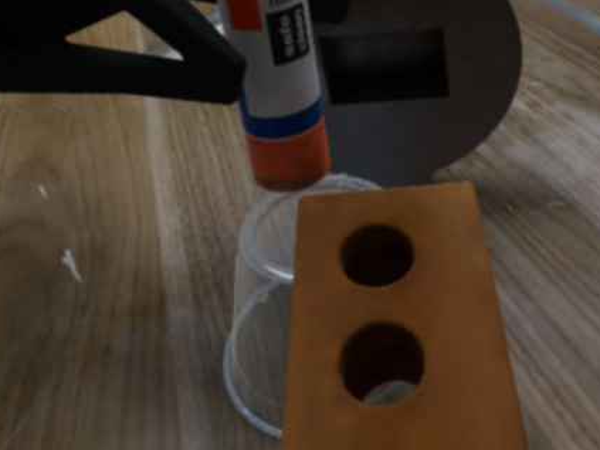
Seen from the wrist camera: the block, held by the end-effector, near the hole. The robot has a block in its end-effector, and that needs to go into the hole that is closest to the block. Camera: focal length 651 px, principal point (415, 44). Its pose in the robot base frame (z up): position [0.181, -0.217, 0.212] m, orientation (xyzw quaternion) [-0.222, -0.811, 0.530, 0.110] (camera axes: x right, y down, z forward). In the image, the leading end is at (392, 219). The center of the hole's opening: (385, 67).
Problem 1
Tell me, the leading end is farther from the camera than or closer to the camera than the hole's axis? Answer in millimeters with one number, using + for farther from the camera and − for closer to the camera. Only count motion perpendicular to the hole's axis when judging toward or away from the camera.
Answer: -1
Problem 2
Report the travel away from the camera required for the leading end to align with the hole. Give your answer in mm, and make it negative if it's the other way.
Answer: 1
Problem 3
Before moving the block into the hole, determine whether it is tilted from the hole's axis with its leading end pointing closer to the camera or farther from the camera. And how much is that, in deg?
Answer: 13.6 degrees closer
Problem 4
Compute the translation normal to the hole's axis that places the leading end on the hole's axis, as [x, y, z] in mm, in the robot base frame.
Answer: [-0.5, 0.2, -0.5]
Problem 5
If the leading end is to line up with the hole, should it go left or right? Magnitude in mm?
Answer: 1 mm right
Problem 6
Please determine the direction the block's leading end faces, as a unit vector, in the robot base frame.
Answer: [-0.41, -0.88, 0.23]
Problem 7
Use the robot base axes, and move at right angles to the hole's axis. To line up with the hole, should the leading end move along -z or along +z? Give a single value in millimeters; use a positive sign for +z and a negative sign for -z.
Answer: -1
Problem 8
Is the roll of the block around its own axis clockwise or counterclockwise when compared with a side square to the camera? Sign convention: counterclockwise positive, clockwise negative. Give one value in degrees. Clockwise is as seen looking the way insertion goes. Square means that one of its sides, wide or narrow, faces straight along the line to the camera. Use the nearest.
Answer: 0.4
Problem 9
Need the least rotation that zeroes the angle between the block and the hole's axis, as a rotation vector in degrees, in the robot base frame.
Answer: [12, -6, 0]
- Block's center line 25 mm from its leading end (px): (397, 296)
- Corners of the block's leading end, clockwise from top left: (298, 193), (480, 179), (476, 242), (311, 256)
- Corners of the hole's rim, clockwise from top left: (317, 36), (447, 27), (449, 97), (325, 105)
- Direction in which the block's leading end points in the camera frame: [-0.08, -0.61, 0.79]
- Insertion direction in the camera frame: [-0.07, -0.41, 0.91]
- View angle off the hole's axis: 26.4 degrees
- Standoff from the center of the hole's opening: 103 mm
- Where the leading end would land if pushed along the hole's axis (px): (384, 66)
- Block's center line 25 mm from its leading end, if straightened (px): (395, 281)
